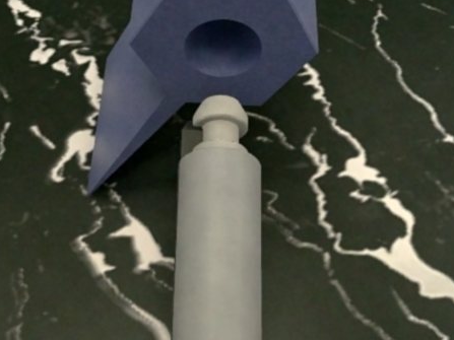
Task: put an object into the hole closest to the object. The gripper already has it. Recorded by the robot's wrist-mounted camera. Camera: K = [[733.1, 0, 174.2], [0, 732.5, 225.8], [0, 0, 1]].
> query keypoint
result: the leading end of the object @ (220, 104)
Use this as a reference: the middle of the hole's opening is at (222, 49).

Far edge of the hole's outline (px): (221, 76)
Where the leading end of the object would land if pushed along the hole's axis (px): (222, 50)

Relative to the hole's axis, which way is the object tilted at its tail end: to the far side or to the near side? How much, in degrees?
9.2° to the far side

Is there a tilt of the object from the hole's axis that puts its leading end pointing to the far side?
No
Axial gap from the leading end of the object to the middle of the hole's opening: 15.4 mm
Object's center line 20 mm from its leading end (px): (218, 193)
